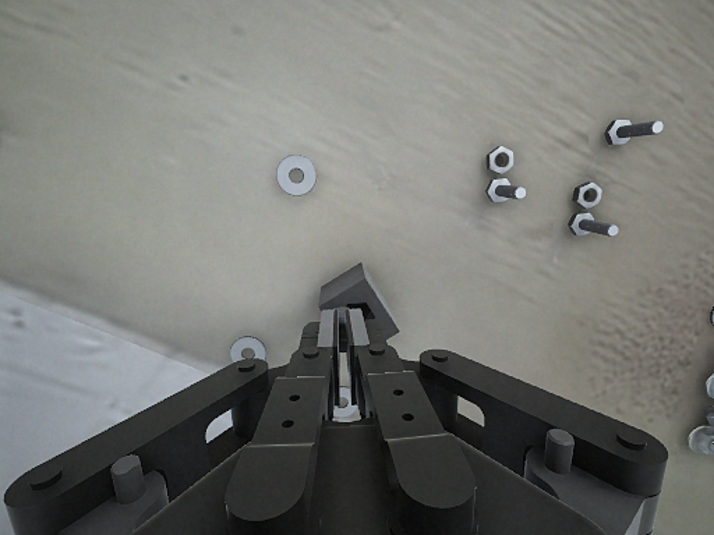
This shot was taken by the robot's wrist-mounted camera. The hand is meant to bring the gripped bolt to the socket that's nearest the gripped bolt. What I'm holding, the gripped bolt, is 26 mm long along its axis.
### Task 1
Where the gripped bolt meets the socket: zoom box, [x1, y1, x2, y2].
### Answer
[270, 260, 410, 400]
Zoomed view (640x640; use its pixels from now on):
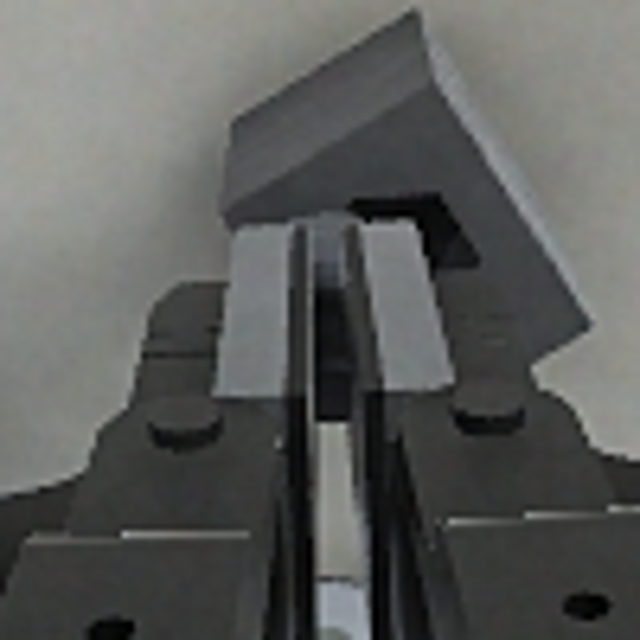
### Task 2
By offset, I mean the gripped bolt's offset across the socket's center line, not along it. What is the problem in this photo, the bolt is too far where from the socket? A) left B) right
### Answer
A
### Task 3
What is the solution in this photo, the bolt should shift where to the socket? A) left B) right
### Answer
B
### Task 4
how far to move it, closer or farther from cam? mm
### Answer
farther, 3 mm
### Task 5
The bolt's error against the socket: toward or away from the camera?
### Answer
Toward
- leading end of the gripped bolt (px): [326, 270]
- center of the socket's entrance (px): [397, 264]
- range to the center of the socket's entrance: 18.2 cm
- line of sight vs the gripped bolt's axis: 23°
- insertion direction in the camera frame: [-0.05, -0.24, 0.97]
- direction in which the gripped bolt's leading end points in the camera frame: [-0.06, -0.26, 0.96]
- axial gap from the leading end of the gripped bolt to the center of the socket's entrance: 8 mm
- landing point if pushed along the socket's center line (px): [325, 242]
